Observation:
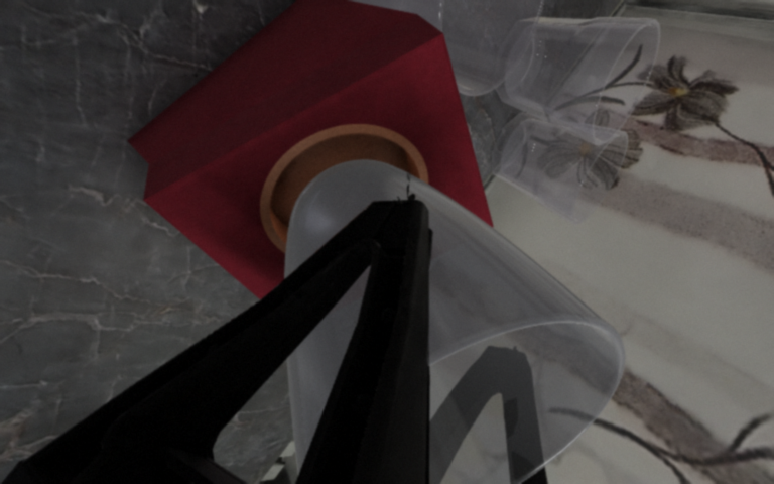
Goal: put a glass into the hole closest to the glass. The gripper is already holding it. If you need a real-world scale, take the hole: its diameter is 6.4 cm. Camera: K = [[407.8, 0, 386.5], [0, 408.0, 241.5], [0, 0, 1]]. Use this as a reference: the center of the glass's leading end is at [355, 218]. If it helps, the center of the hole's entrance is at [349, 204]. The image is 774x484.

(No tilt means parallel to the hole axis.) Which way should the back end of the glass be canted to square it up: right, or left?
It should be canted left.

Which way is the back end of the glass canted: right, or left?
It's canted right.

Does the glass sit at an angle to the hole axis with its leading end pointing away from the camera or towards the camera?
Away

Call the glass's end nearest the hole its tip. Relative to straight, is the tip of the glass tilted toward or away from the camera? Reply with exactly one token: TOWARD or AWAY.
AWAY
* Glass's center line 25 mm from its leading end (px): [374, 254]
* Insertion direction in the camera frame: [-0.32, -0.65, 0.69]
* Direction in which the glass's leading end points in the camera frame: [-0.34, -0.56, 0.76]
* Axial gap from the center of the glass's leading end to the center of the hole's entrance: 8.8 mm
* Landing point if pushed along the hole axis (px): [349, 205]
